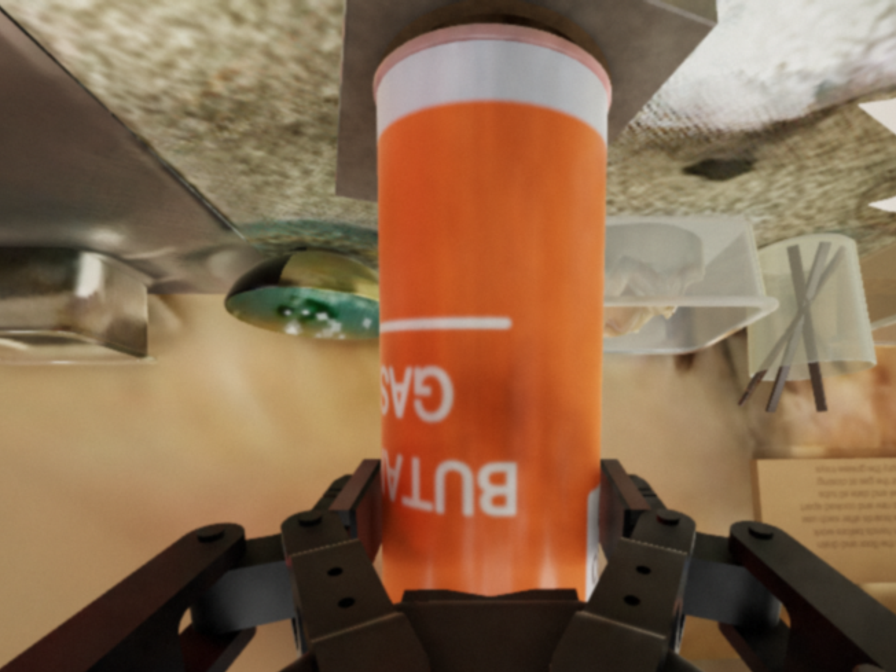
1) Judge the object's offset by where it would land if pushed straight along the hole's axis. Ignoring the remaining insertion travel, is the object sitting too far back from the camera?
No.
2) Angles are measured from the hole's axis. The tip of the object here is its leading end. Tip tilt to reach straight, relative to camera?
12° away from the camera.
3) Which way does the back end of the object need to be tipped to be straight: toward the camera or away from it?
The back end needs to be tipped toward the camera.
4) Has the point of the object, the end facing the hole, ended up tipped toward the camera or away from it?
Toward the camera
